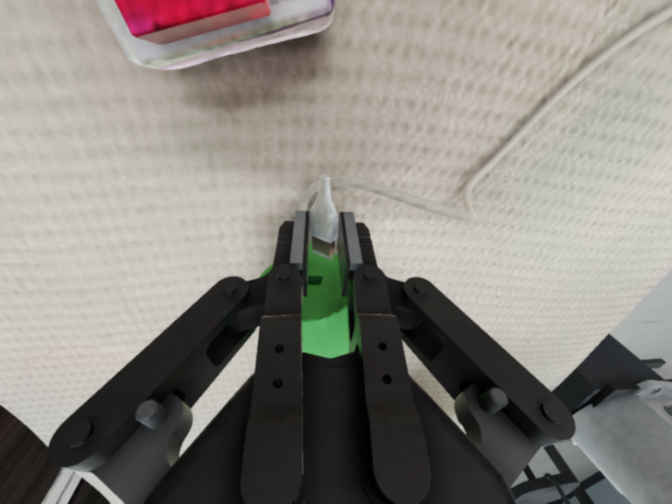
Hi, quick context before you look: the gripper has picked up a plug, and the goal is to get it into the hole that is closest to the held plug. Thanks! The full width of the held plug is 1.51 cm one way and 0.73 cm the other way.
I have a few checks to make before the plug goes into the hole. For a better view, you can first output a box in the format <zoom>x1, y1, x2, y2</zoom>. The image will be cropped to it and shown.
<zoom>240, 190, 400, 350</zoom>
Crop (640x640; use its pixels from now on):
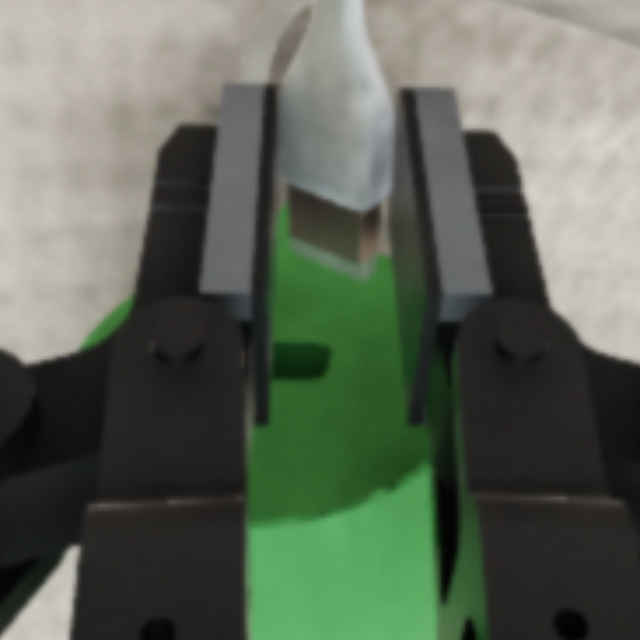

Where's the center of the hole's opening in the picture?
(274, 360)

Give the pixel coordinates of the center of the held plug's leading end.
(332, 261)

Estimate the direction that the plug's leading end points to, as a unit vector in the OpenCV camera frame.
[-0.05, 0.82, 0.57]

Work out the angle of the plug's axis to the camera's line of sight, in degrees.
55

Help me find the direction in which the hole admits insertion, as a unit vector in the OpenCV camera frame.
[0.06, 0.82, 0.56]

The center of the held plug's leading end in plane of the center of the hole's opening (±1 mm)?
no

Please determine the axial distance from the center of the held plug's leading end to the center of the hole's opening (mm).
14.8

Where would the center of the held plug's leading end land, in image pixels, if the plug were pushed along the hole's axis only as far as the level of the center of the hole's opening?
(341, 345)

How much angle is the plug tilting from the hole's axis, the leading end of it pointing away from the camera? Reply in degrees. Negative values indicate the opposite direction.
1

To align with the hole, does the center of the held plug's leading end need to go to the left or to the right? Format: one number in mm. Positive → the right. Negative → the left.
-9.7

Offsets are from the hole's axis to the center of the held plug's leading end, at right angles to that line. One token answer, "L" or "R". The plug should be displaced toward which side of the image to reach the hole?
L

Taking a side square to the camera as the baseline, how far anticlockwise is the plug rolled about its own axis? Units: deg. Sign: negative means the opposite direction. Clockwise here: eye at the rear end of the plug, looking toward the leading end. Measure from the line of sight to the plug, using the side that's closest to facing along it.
-36

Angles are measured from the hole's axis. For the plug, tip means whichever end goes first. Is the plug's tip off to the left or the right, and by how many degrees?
The left, 6°

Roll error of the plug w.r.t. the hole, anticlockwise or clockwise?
clockwise

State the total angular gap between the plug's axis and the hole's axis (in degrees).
6
